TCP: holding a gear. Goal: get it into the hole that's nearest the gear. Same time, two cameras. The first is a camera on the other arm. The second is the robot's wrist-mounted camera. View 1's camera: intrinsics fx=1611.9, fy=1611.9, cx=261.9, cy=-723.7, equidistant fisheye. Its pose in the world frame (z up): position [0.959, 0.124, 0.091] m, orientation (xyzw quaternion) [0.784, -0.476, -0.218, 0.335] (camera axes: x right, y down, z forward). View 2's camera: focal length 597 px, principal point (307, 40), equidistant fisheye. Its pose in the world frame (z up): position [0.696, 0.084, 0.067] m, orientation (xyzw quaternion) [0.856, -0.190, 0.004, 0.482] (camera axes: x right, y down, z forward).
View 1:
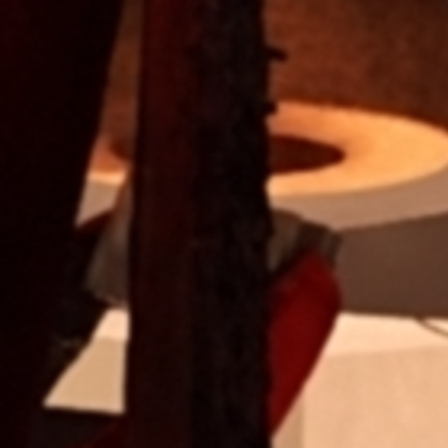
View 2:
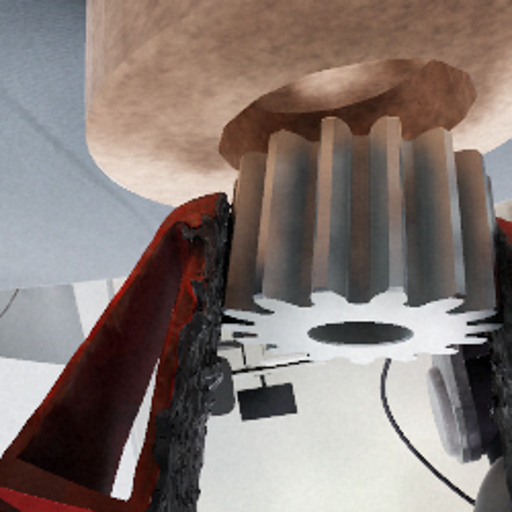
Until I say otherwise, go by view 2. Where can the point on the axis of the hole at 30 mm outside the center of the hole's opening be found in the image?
(392, 303)
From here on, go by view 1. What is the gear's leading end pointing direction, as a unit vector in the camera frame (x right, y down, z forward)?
[0.31, -0.73, 0.61]
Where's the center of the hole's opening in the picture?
(227, 154)
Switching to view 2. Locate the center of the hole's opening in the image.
(350, 130)
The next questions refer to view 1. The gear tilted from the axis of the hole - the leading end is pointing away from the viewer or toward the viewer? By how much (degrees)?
toward, 3°
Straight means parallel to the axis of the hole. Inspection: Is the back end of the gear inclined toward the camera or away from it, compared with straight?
The back end is inclined 3° away from the camera.
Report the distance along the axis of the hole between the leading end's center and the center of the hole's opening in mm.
9.6 mm
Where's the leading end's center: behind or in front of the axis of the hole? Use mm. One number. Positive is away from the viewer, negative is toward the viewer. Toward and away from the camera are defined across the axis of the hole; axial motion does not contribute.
1.6
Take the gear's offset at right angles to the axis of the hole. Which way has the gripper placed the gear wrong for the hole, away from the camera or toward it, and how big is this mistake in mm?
Away from the camera, 1.6 mm.
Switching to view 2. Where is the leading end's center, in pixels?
(362, 187)
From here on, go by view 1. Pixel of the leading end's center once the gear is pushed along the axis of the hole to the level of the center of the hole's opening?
(236, 156)
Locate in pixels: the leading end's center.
(235, 205)
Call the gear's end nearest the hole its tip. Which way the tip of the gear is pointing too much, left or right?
It points too much to the right.
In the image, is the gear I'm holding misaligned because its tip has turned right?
Yes
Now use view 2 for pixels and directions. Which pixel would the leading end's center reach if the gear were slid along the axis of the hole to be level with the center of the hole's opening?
(349, 135)
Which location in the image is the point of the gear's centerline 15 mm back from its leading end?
(361, 271)
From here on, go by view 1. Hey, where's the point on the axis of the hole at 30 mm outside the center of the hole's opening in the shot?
(221, 307)
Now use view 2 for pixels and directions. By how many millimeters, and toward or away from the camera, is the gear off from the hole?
2.4 mm away from the camera.
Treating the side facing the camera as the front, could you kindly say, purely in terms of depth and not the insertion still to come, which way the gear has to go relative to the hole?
Toward the front
